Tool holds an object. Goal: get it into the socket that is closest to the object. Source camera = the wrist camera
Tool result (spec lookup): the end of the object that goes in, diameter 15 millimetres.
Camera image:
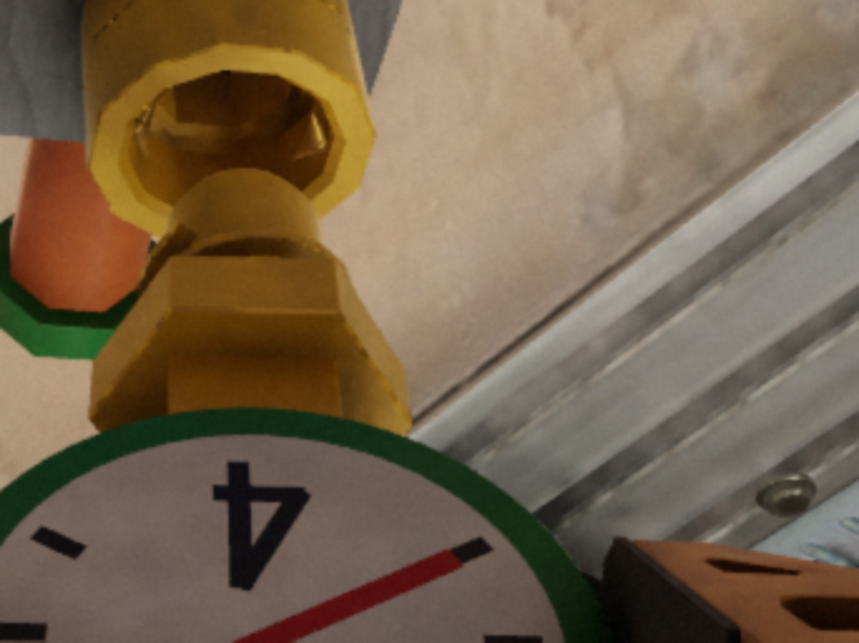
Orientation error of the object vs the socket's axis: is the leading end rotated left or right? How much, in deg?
3° right
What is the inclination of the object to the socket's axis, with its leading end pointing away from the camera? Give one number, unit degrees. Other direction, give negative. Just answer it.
+12
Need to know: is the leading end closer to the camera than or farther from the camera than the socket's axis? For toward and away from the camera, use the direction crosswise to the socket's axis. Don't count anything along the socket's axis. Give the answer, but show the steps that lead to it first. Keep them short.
Leading end at (242, 223), socket at (231, 153)
Gap along the axis ≈ 11.5 mm
Pushed straight in, it lands at (232, 141)
Its miss has a component of 12.2 px closer to the camera
Scale that way ≈ 6.91 px/mm
Offset = 12.2 / 6.91 = 1.8 mm
Answer: closer
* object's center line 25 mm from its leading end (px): (248, 391)
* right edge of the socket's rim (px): (338, 139)
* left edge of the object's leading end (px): (169, 230)
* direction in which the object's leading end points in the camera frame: [0.03, -0.50, 0.87]
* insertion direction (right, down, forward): [-0.05, -0.66, 0.75]
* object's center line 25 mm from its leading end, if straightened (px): (270, 430)
